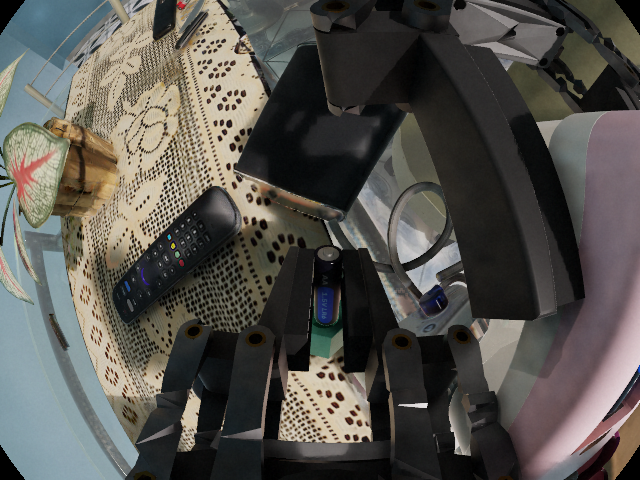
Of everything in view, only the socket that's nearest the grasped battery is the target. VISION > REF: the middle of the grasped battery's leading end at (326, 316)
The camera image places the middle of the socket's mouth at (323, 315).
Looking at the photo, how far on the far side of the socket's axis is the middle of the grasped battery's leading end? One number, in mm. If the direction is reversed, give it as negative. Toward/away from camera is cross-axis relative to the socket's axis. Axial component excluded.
-2

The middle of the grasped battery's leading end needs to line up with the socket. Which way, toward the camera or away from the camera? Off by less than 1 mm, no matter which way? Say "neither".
Away

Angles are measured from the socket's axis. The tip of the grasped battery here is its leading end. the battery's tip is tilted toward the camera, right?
yes

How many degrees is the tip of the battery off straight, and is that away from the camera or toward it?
3°, toward the camera
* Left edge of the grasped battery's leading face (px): (314, 315)
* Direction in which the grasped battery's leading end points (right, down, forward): [0.00, 0.80, 0.61]
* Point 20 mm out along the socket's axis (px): (325, 295)
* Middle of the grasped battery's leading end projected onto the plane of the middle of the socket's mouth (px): (326, 318)
